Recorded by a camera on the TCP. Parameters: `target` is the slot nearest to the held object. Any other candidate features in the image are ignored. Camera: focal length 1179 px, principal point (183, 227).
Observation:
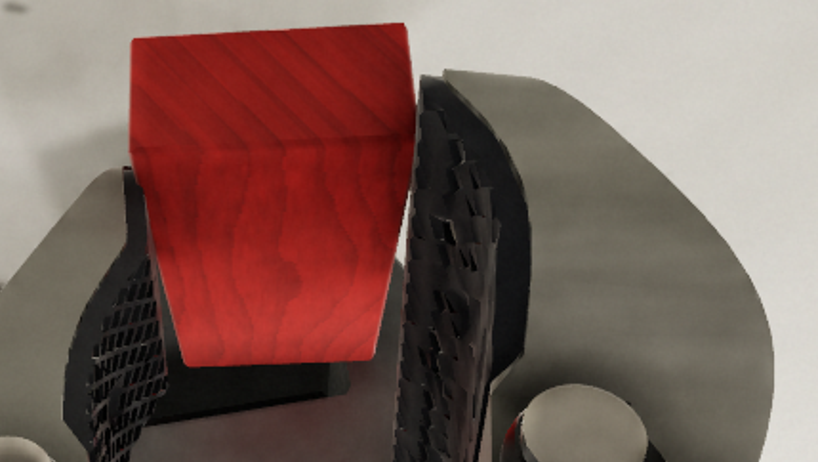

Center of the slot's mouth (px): (231, 363)
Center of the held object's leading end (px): (277, 349)
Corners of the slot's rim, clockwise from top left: (115, 334), (331, 298), (352, 393), (126, 430)
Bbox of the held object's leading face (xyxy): [183, 329, 372, 369]
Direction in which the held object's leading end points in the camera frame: [0.08, 0.47, 0.88]
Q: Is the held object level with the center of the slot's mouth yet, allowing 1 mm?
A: Yes
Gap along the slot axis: 0.6 mm
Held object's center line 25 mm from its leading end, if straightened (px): (274, 271)
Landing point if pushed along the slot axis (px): (277, 351)
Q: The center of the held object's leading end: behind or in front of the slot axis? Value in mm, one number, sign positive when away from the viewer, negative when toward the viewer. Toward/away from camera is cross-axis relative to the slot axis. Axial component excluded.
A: 1.4
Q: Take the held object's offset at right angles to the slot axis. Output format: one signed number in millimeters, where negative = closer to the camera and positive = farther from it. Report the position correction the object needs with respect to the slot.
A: -1.4
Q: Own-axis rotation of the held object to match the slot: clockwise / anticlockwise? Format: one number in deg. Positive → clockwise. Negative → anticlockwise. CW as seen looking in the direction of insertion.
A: -8
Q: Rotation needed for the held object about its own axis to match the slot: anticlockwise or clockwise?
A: Anticlockwise
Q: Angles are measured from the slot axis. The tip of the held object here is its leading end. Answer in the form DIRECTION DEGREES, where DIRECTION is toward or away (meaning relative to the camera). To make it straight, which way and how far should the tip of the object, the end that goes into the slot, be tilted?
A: toward 2
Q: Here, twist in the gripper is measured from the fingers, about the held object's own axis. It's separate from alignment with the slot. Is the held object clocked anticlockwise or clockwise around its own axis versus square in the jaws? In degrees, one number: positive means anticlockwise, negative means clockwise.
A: 2
